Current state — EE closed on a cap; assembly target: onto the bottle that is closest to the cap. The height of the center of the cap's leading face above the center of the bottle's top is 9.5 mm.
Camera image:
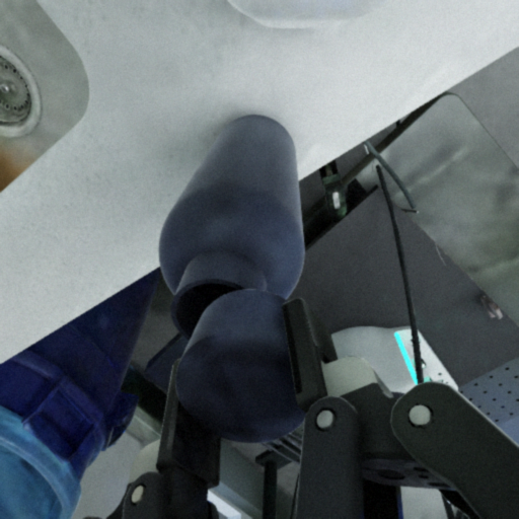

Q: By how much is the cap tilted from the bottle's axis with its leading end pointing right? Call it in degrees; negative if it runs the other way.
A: 4

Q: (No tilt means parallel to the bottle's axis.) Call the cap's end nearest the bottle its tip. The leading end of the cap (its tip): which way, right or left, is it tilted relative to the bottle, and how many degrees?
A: Right, 4°

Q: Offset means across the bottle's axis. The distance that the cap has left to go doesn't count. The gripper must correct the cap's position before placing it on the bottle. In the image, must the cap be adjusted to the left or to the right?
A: To the left

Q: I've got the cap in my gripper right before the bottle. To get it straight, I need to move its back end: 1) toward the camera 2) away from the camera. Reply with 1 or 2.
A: 2

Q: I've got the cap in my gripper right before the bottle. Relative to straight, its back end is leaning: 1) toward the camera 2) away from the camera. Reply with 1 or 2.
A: 1

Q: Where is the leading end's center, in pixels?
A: (253, 339)

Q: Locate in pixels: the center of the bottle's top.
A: (217, 317)

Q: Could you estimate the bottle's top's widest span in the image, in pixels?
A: 93 px

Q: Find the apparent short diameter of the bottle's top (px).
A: 70 px

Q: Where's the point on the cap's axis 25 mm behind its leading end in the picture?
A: (244, 387)

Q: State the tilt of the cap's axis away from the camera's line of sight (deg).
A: 35 degrees

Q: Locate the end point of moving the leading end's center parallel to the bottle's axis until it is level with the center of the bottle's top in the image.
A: (255, 321)

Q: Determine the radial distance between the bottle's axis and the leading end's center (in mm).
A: 15.1 mm
